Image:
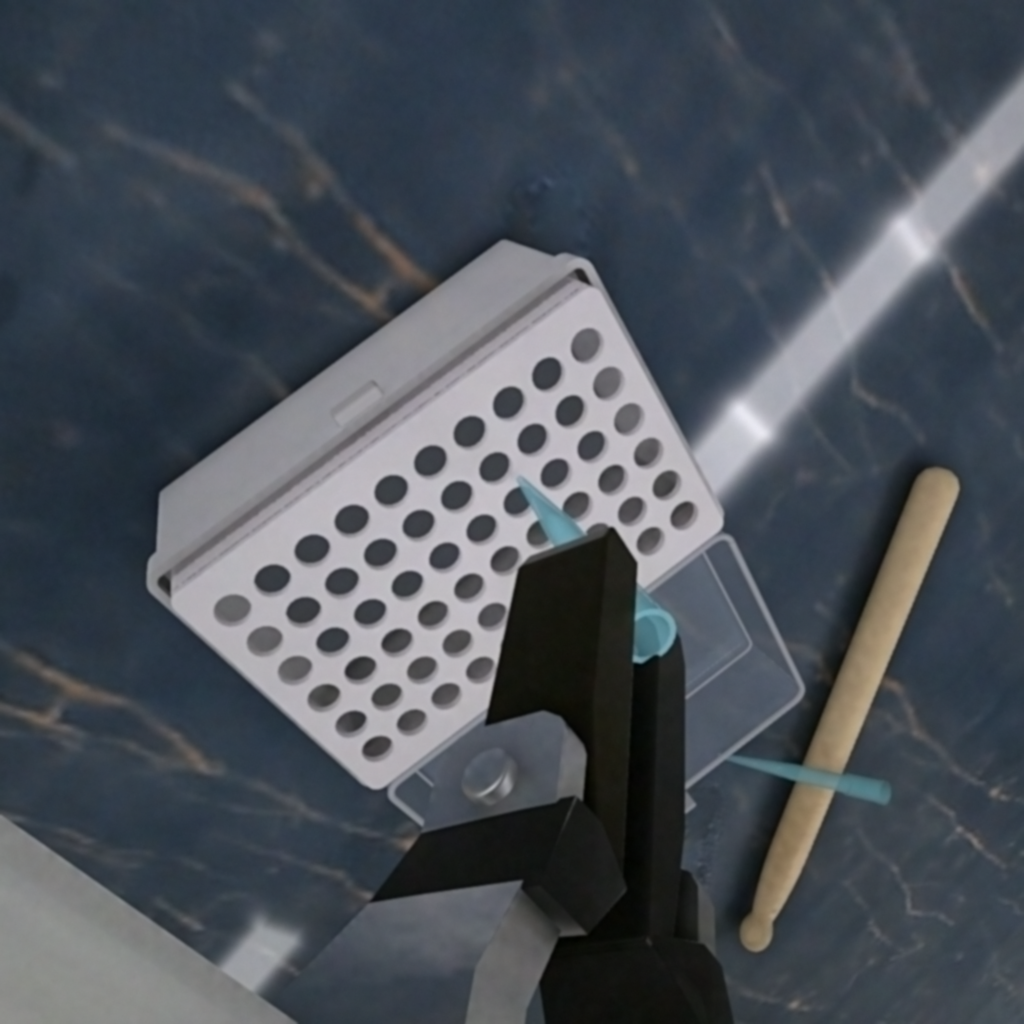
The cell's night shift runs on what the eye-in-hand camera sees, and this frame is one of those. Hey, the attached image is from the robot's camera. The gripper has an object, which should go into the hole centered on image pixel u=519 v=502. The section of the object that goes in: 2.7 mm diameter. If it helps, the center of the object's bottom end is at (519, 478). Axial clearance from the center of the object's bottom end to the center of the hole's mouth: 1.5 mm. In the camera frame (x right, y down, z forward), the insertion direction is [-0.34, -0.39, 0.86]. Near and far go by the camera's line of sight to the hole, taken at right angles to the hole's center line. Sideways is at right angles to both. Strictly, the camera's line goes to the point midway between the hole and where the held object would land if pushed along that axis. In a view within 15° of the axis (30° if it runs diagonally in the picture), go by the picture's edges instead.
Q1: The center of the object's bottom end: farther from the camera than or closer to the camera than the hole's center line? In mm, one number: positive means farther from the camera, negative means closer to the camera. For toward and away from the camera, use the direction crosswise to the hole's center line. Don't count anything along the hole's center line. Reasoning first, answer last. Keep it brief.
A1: Leading end at (519, 478), hole at (519, 502)
Gap along the axis ≈ 1.5 mm
Pushed straight in, it lands at (517, 476)
Its miss has a component of 20.8 px closer to the camera
Scale that way ≈ 3.82 px/mm
Offset = 20.8 / 3.82 = 5.4 mm
Answer: -5.4
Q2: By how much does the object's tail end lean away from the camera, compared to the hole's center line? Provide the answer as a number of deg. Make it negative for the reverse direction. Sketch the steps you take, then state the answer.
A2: If it were straight, the object would be seen about 30° from end-on
It's seen about 26° from end-on
Its tail end leans 30 - 26 = 4° closer to the camera, so its leading end points farther from the camera
Answer: -4
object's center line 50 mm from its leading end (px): (602, 578)
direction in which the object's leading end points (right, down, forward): [-0.28, -0.38, 0.88]
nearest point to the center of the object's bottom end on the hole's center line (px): (521, 504)
